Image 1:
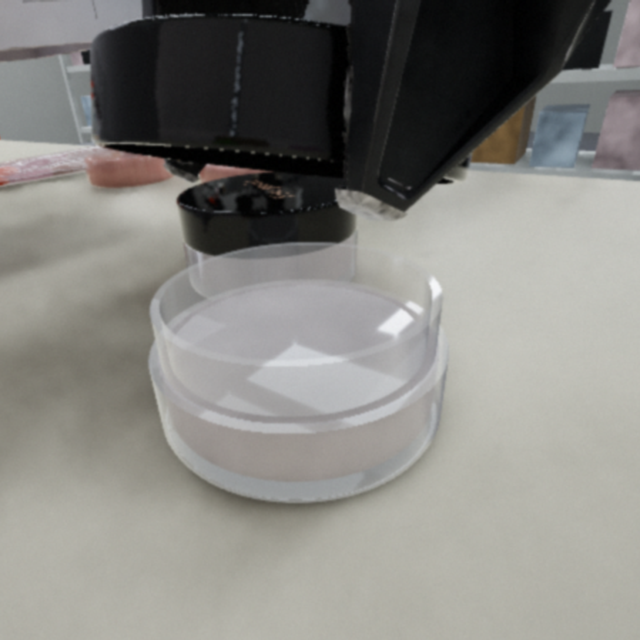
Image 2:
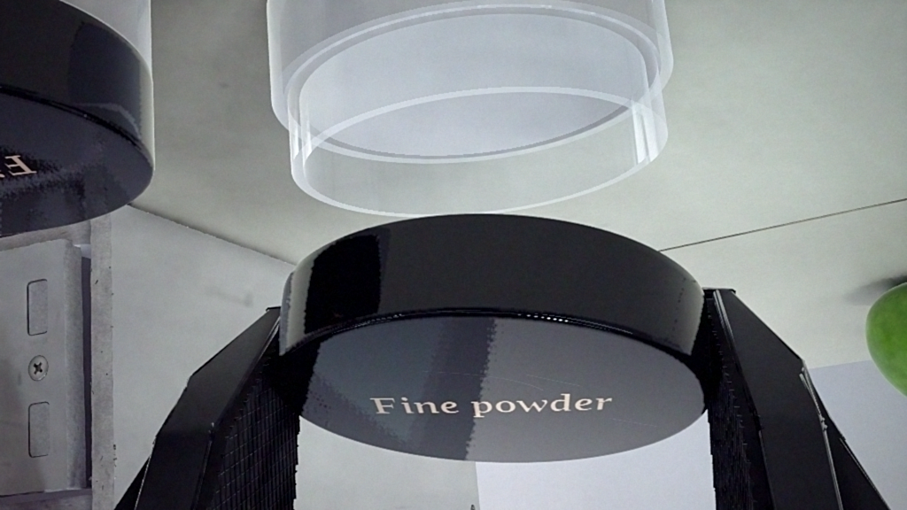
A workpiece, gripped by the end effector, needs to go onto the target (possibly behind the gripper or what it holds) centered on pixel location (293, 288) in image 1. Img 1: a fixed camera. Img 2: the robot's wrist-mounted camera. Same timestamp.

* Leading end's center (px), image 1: (280, 166)
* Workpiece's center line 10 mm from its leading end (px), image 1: (287, 91)
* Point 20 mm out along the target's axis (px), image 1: (287, 164)
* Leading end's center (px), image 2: (492, 315)
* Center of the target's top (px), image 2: (479, 162)
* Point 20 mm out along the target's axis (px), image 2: (495, 315)
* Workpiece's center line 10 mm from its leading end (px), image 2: (490, 391)
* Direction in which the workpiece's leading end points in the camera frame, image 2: [0.05, -0.89, 0.46]
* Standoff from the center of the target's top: 20 mm
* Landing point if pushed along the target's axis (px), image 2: (477, 165)
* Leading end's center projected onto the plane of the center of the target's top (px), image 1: (287, 289)
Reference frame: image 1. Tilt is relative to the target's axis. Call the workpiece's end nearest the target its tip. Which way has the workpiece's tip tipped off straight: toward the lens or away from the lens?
Toward the lens, by 12°.
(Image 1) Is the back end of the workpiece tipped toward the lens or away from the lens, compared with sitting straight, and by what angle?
Away from the lens, 12°
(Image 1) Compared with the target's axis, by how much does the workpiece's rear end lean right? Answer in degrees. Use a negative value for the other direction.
9
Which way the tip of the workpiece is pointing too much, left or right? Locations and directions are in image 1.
It points too much to the left.
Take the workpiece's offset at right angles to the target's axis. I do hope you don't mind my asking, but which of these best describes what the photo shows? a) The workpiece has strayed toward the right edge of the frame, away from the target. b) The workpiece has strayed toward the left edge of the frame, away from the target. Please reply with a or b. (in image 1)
b
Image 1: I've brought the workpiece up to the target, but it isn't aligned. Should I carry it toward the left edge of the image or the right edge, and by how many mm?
The right edge, 1 mm
